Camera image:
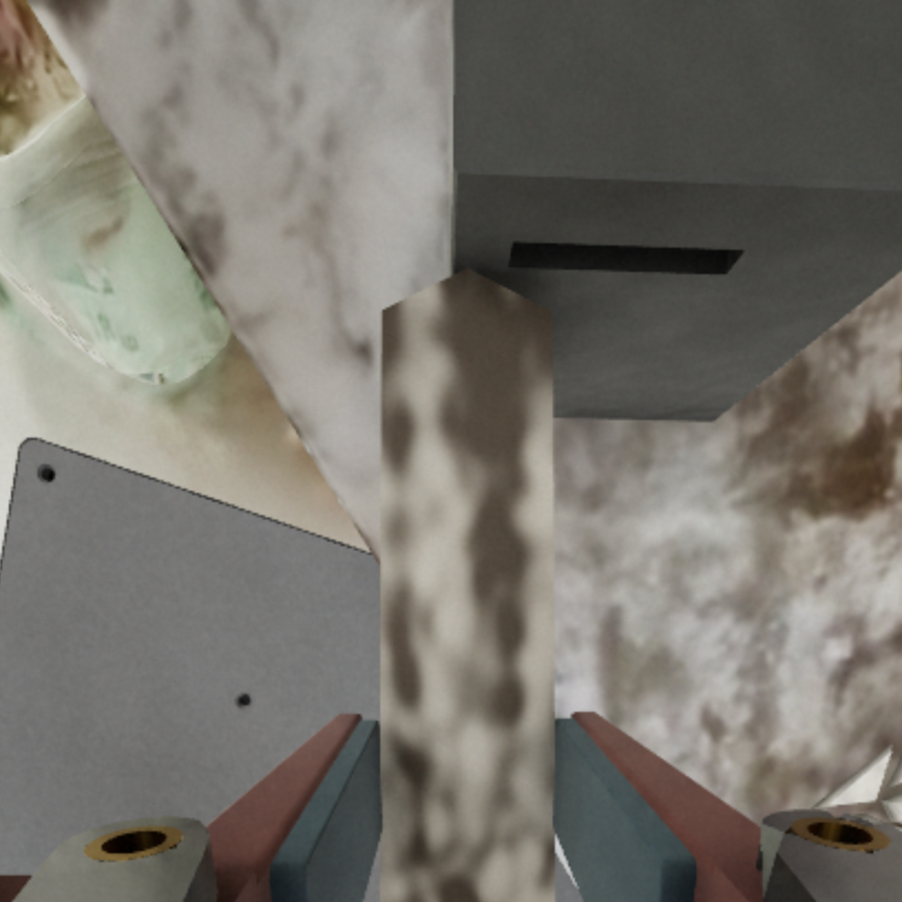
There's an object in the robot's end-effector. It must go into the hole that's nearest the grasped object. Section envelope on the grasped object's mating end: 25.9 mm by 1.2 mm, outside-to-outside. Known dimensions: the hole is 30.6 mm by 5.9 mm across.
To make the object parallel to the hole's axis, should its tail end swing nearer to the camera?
yes

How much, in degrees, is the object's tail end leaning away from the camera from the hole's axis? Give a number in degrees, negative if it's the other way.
+5

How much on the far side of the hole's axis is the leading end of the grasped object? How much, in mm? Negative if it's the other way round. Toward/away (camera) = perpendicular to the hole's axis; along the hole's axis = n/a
+0.7

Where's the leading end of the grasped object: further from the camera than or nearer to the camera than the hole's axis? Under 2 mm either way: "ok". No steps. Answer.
ok
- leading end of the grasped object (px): (467, 270)
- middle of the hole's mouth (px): (623, 259)
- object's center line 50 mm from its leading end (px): (467, 639)
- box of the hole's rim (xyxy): [508, 241, 745, 274]
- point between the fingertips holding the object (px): (467, 774)
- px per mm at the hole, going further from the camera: 4.4
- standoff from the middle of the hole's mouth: 0.2 mm
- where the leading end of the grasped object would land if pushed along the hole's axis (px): (467, 268)
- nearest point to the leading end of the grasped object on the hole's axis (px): (623, 260)
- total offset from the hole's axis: 21.2 mm
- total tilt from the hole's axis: 5°
